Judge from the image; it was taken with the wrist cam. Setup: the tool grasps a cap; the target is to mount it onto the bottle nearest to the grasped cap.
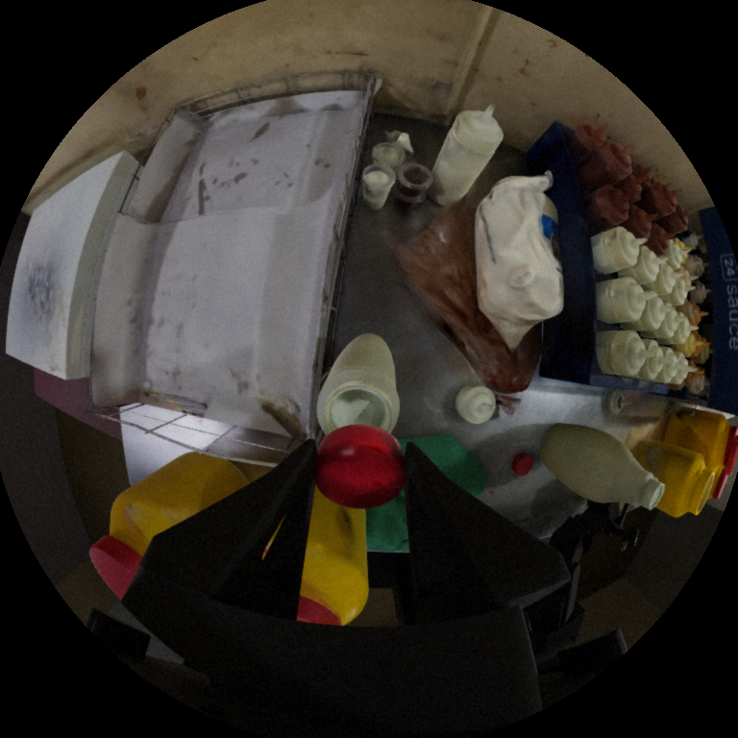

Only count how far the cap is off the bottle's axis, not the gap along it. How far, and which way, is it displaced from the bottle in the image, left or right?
1.2 mm right

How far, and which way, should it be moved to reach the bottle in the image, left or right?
1.2 mm left

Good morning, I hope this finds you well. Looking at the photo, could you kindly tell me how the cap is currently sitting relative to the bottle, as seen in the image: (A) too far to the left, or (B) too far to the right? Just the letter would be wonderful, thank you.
B

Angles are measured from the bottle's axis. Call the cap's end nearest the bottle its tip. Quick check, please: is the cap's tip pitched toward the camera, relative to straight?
Yes

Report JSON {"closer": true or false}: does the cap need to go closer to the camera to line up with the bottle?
{"closer": true}
